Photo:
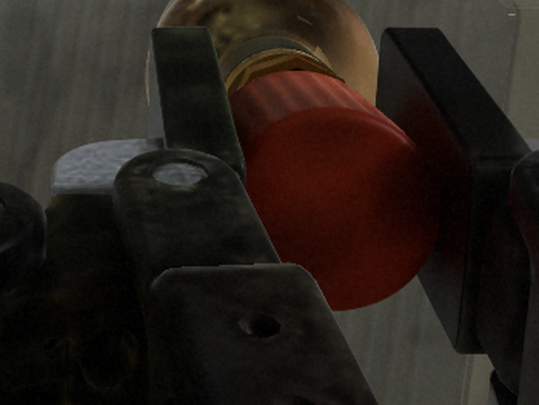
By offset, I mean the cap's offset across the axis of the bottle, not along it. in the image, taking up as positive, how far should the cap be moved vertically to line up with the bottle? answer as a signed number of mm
+1.0 mm

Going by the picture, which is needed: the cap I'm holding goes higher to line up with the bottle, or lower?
higher

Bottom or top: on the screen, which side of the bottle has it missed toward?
bottom

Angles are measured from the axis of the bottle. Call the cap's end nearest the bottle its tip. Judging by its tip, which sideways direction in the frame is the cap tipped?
Left

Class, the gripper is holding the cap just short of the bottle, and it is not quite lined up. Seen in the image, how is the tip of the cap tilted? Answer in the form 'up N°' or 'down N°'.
up 12°

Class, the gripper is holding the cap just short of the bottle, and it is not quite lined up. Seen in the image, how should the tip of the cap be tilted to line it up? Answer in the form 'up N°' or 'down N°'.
down 12°

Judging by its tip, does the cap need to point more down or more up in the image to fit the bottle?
down

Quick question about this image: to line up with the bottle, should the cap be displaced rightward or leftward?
It should be displaced rightward.

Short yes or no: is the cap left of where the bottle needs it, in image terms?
Yes

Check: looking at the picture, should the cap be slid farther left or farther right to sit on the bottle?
Farther right
